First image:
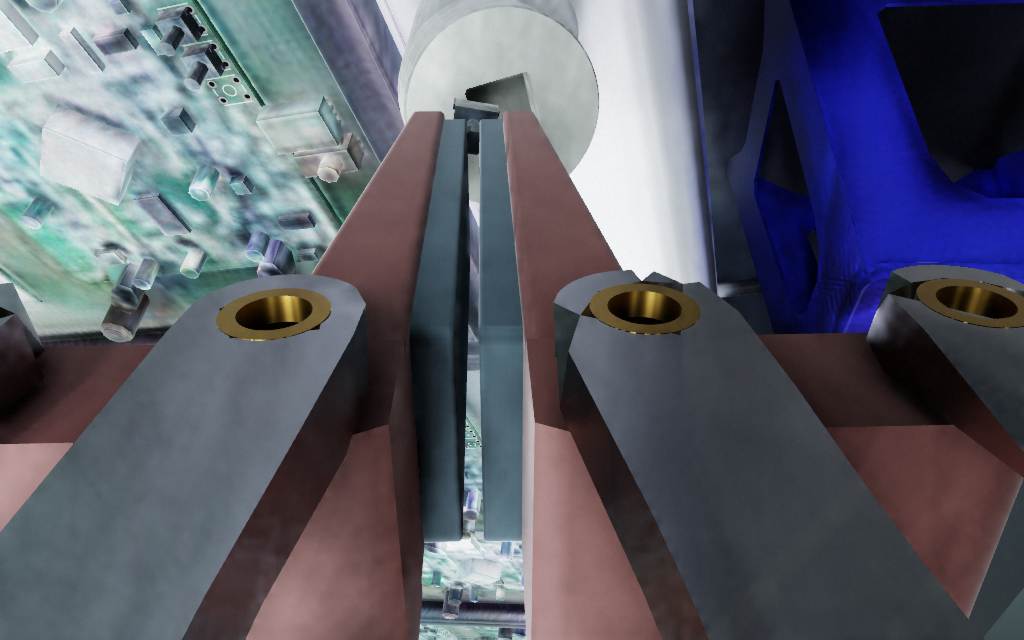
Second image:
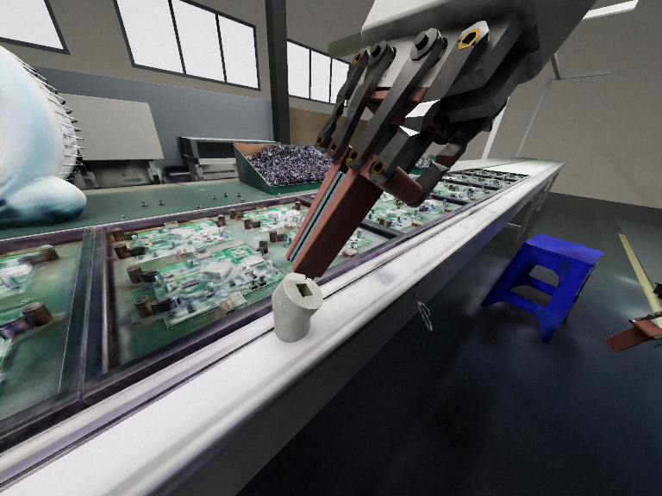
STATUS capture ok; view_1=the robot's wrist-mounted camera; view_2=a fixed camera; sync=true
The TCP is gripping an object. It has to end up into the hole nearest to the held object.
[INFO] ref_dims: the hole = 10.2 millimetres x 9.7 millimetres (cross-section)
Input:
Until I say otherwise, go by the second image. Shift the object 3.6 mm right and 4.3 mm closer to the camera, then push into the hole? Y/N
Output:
No. Swing the object's back end 9° right and 3° closer to the camera, pivoting on its leading end. Roll it 23° counterclockwise, as seen from its back end. Then make that move, and push it straight in.
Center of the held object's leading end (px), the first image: (474, 119)
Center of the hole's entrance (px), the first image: (504, 111)
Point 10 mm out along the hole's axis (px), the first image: (517, 126)
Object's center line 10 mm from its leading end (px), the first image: (473, 141)
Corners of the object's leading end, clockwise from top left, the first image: (454, 97), (499, 104), (493, 140), (449, 133)
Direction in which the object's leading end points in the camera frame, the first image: [-0.04, -0.52, 0.85]
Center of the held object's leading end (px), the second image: (307, 277)
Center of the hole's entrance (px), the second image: (304, 289)
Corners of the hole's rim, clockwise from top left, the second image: (295, 284), (306, 283), (313, 295), (302, 296)
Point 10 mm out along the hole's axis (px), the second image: (312, 279)
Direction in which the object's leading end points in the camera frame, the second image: [-0.47, 0.82, 0.34]
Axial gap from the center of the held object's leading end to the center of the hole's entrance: 6.2 mm
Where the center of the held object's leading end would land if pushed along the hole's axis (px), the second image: (302, 283)
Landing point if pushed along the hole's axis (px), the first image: (468, 110)
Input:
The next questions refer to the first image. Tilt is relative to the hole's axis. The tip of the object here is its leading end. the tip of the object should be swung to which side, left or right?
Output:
left
